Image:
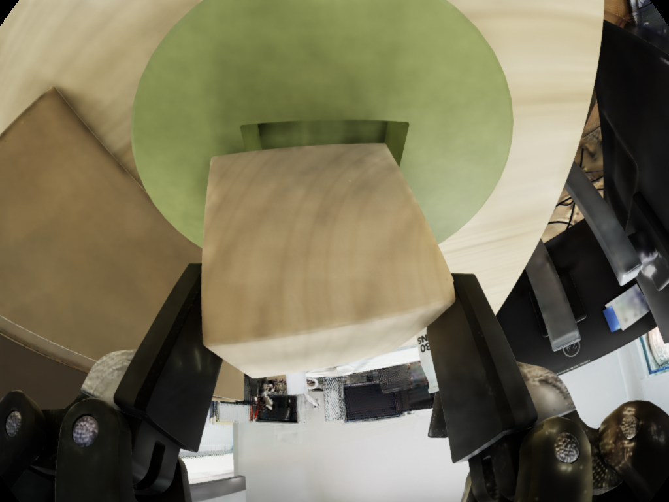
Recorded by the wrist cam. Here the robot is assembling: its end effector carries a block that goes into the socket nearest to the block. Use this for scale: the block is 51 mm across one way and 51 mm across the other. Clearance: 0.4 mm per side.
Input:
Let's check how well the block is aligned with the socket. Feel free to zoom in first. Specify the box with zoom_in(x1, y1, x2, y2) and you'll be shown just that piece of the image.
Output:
zoom_in(160, 50, 570, 460)
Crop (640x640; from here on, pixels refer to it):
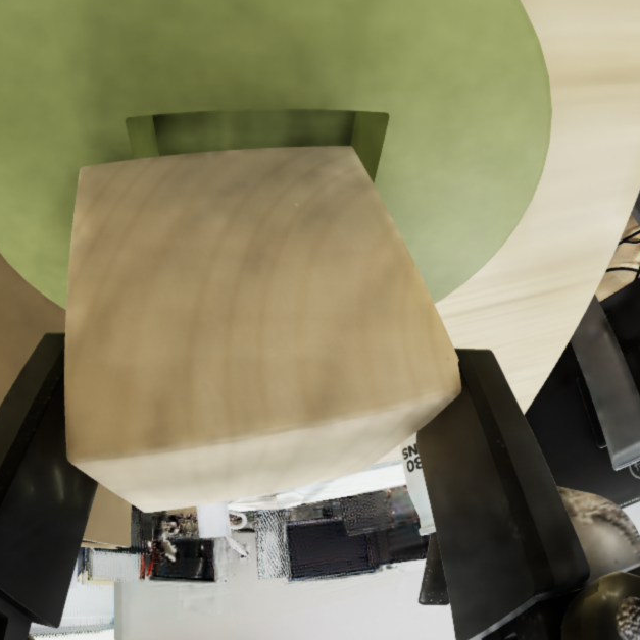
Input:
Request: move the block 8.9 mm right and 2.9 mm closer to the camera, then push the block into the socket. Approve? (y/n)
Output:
No. Tilt the block's tail end 9° left and 2° closer to the camera, pivoting on its leading end. Twist it 4° counterclockwise, as seen from its tail end. Then make that move, and push it straight in.
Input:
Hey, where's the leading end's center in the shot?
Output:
[218, 242]
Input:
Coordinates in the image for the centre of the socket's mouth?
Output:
[258, 207]
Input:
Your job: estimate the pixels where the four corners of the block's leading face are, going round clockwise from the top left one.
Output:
[79, 165], [353, 144], [309, 294], [124, 317]
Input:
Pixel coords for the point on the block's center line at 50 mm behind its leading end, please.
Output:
[266, 468]
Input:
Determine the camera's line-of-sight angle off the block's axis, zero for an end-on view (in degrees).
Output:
49°
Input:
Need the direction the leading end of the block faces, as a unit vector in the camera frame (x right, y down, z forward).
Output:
[-0.22, -0.84, 0.50]
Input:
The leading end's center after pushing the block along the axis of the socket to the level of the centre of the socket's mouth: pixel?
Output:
[219, 217]
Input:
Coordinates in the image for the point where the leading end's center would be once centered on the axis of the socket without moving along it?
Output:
[259, 232]
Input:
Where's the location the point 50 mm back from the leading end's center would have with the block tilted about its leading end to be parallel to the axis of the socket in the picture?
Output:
[218, 471]
